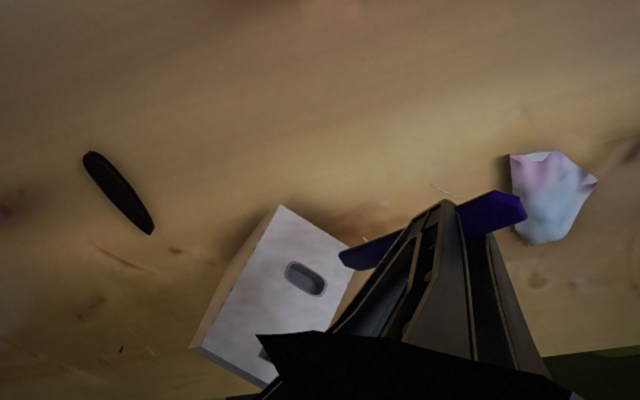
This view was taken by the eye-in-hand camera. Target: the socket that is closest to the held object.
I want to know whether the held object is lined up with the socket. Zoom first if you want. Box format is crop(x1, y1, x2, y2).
crop(260, 190, 420, 350)
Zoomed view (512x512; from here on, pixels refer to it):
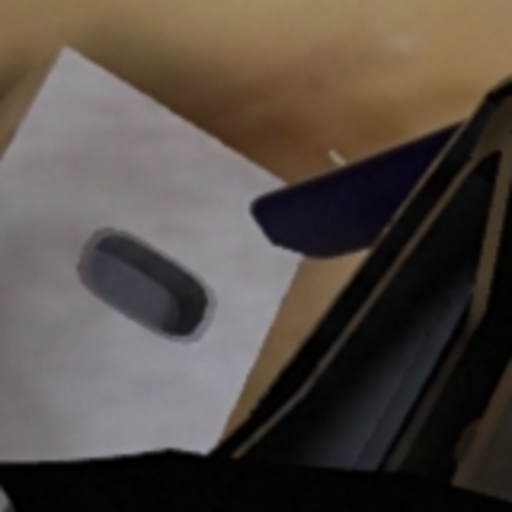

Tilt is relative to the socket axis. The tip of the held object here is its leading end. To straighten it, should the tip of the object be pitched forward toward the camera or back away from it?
The tip should be pitched back away from the camera.

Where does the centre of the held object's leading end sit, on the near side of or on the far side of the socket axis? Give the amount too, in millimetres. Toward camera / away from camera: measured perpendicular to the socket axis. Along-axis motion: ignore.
3 mm to the far side

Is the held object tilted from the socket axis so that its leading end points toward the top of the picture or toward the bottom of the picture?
up
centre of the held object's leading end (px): [279, 234]
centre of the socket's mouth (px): [147, 285]
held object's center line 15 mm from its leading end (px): [351, 209]
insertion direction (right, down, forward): [-0.37, 0.28, 0.89]
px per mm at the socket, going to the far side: 7.4
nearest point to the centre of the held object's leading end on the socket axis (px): [255, 238]
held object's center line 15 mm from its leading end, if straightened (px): [340, 207]
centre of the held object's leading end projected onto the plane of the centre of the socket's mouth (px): [168, 281]
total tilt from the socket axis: 5°
